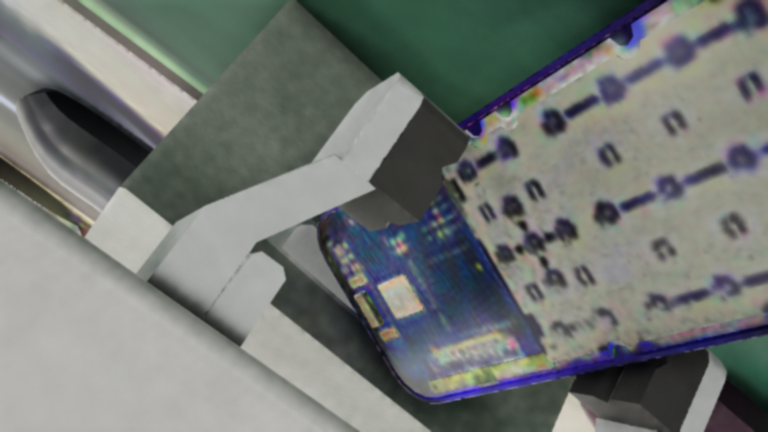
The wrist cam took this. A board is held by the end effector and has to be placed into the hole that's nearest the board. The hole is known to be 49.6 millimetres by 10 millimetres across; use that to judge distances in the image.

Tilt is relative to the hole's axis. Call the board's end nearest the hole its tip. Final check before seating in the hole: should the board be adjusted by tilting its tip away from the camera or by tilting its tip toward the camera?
It should be adjusted by tilting its tip 7° away from the camera.
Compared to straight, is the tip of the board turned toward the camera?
Yes
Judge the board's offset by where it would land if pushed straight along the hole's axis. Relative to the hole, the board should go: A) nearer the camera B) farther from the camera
B
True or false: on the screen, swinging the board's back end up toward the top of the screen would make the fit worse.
True
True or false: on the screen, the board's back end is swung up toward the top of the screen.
True
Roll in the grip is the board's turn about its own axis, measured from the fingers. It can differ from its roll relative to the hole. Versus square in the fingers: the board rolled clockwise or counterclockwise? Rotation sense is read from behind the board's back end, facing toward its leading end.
Clockwise
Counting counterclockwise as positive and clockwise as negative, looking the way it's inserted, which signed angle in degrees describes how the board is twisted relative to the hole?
-23°
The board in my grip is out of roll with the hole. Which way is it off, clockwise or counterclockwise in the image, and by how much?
Clockwise, by 23°.
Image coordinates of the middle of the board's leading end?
(369, 310)
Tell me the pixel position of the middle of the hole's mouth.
(372, 300)
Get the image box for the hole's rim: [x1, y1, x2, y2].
[282, 224, 451, 372]
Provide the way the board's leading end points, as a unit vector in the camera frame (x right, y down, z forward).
[-0.55, 0.32, 0.77]
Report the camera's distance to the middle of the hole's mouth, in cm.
17.6 cm
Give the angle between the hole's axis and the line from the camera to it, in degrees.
29
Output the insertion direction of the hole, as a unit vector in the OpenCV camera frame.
[-0.48, 0.23, 0.85]
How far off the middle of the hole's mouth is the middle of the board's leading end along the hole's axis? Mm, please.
2 mm
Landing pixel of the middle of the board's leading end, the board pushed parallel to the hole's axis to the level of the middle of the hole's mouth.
(365, 311)
